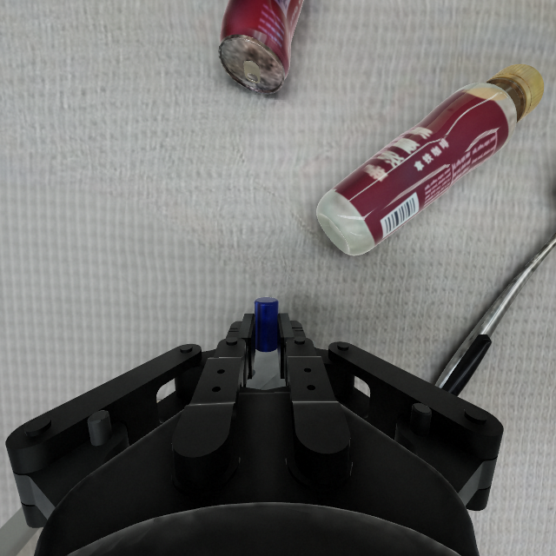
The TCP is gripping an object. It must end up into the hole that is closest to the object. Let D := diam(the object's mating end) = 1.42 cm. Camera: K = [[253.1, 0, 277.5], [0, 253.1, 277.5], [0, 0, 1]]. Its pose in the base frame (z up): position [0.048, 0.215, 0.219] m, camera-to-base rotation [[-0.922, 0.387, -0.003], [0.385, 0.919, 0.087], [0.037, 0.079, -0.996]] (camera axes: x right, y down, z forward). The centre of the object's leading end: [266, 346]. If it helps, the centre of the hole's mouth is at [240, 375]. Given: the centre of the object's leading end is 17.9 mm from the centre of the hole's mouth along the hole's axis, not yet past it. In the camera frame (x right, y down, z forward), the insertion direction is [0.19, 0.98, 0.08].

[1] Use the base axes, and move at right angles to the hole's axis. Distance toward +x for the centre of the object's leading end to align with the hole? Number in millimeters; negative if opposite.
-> 20.1

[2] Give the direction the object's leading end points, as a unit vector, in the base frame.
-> [0.39, 0.91, -0.12]

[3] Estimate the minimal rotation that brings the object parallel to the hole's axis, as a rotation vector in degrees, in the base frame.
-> [7, -1, 11]

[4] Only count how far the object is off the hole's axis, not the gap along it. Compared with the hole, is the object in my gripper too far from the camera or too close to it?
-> It's too close to the camera.

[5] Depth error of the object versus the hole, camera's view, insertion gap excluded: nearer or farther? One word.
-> nearer

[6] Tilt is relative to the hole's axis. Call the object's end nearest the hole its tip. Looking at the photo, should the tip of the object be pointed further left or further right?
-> It should be pointed further right.

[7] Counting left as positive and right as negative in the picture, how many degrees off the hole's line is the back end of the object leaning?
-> -10°

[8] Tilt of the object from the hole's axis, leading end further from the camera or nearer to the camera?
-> further

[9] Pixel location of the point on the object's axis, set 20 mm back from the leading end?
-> [266, 316]

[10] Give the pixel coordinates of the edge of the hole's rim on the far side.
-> [240, 369]

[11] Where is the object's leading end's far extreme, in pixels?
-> [264, 341]

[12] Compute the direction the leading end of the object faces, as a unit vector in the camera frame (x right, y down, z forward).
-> [-0.01, 0.98, 0.19]

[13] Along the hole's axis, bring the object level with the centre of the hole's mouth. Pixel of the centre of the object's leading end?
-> [271, 374]

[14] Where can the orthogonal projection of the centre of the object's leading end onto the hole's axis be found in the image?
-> [235, 349]
